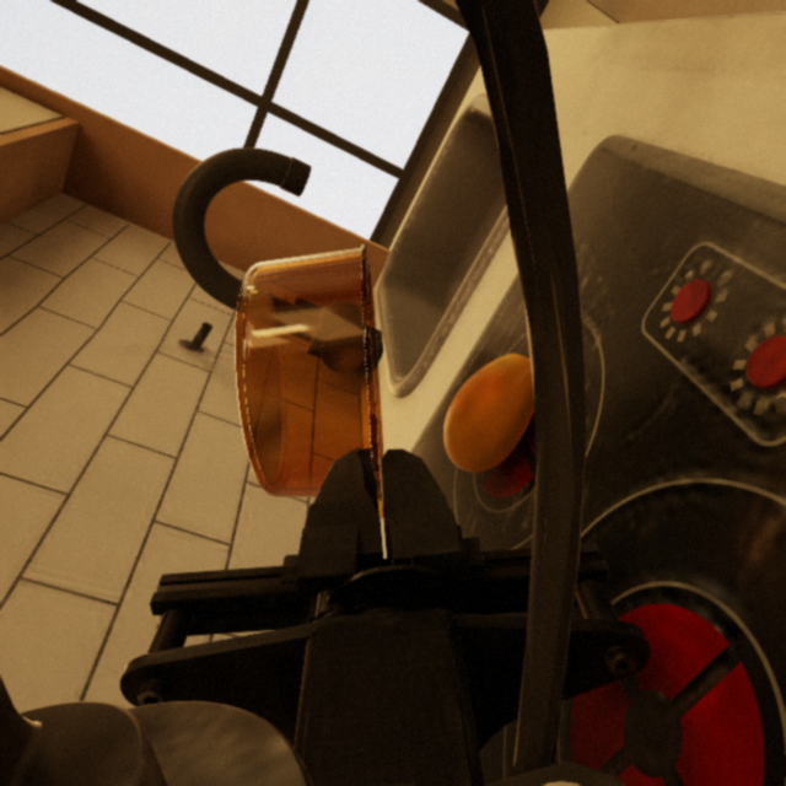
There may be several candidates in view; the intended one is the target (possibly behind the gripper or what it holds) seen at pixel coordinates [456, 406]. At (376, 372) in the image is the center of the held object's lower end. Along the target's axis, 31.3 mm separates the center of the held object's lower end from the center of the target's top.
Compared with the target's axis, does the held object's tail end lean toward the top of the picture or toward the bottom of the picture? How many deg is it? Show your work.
Leading end at (376, 372)
30 mm back along its center line: (287, 379)
If it were straight, that would be at (292, 338)
The difference has a component of 40.5 px toward the bottom of the picture
At about 3.04 px/mm, that's 40.5 / 3.04 = 13.3 mm
Its tail end leans asin(13.3 / 30) = 26° that way, so its leading end points toward the top of the picture
Final answer: Down, 26°

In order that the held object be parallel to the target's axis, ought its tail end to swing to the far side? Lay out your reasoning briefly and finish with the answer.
If it were straight, the held object would be seen about 76° from end-on
It's seen about 91° from end-on
Its tail end leans 91 - 76 = 15° to the far side, so its leading end points to the near side
Final answer: No
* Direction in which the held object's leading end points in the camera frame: [1.00, -0.07, 0.00]
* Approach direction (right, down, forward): [0.89, 0.36, 0.27]
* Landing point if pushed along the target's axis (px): (457, 406)
